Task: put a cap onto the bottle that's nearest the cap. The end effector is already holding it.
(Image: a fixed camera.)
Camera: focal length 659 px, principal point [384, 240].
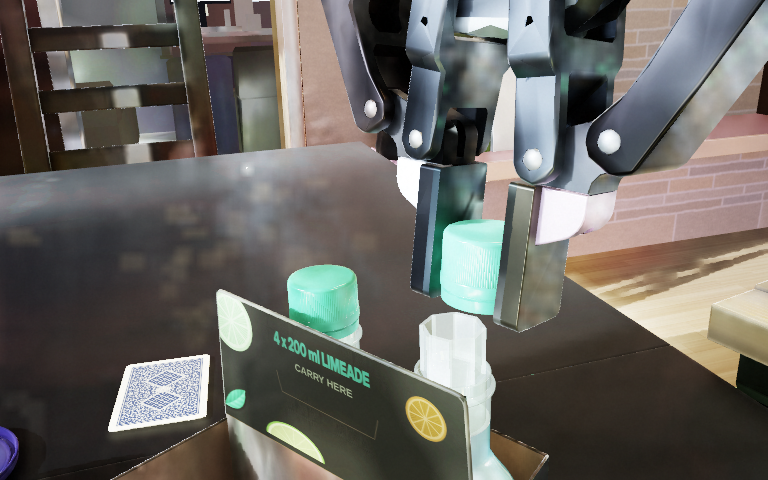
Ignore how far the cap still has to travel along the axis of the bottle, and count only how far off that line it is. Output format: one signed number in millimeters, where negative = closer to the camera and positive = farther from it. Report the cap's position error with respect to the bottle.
-11
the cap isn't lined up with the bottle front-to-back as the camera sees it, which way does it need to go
back, away from the camera
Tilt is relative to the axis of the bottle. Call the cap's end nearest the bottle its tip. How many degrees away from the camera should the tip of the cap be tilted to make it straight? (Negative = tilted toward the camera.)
3°
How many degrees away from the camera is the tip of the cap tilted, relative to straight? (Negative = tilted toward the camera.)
-3°
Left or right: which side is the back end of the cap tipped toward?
Right
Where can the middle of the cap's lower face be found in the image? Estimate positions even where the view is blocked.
[484, 297]
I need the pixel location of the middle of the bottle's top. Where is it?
[452, 326]
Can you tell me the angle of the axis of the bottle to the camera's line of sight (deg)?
63°
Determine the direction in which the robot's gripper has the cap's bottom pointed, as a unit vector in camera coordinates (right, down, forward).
[-0.01, 0.96, 0.29]
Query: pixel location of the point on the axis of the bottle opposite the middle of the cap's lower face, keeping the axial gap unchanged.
[452, 281]
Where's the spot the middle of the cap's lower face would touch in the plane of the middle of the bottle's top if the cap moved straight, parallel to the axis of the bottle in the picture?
[484, 344]
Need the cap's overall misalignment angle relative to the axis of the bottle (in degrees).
4°
